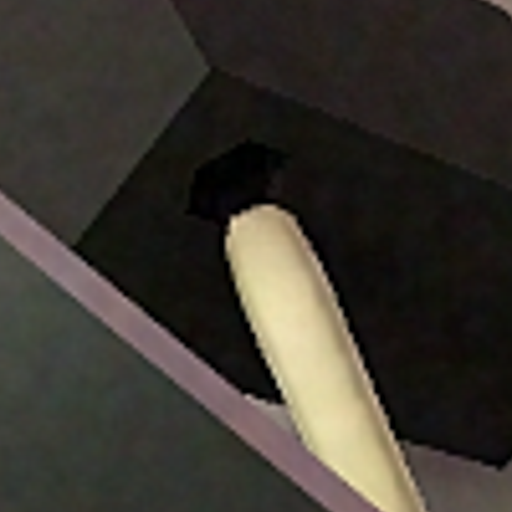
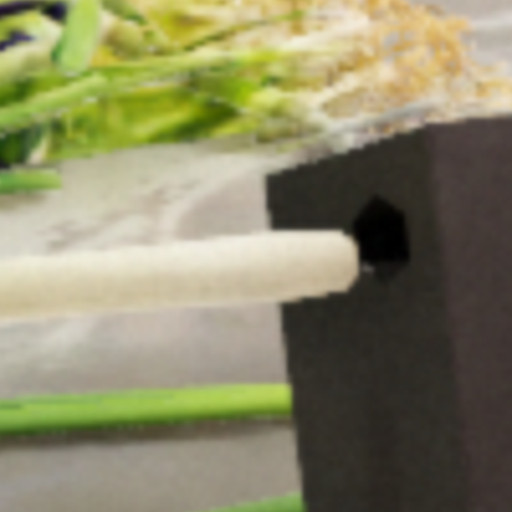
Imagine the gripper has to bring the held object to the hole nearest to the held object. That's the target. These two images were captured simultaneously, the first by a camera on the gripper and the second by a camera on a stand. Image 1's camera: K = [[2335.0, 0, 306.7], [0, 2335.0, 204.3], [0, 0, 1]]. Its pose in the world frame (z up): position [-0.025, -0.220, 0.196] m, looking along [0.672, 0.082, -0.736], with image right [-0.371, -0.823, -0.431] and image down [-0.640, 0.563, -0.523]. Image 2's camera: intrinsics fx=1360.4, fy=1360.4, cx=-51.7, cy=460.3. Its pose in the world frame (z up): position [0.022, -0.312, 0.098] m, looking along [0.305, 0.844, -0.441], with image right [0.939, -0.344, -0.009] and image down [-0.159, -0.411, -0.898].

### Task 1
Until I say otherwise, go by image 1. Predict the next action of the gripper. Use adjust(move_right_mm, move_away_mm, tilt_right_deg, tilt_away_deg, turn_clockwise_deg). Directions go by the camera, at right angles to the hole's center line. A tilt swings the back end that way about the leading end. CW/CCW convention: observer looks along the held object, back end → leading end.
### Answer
adjust(0.3, -2.0, 4, 0, 0)
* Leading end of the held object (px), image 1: (253, 219)
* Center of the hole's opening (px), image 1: (237, 184)
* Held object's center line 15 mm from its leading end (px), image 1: (309, 348)
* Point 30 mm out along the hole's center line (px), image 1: (379, 440)
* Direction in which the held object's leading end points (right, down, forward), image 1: [-0.31, -0.67, 0.68]
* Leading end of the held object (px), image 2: (354, 260)
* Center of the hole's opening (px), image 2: (380, 240)
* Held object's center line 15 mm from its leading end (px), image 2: (220, 271)
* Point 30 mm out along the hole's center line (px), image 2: (114, 275)
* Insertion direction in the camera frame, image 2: [0.94, -0.16, 0.31]
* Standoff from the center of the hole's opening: 2.5 mm
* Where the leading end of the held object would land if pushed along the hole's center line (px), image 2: (374, 257)
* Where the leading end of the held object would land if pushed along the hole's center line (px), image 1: (242, 200)
